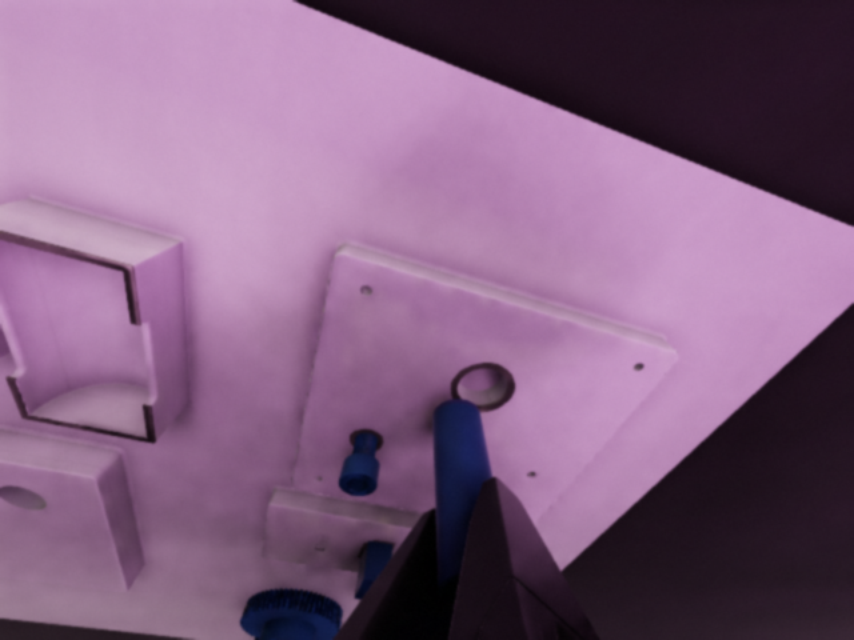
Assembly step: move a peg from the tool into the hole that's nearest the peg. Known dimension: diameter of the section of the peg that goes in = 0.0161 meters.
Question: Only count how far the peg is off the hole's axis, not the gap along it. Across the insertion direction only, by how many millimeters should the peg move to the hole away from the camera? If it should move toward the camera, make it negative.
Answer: -5.4 mm
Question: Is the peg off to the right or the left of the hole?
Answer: It's off to the left.
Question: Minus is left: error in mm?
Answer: -10.1 mm
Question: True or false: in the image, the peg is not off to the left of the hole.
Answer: False
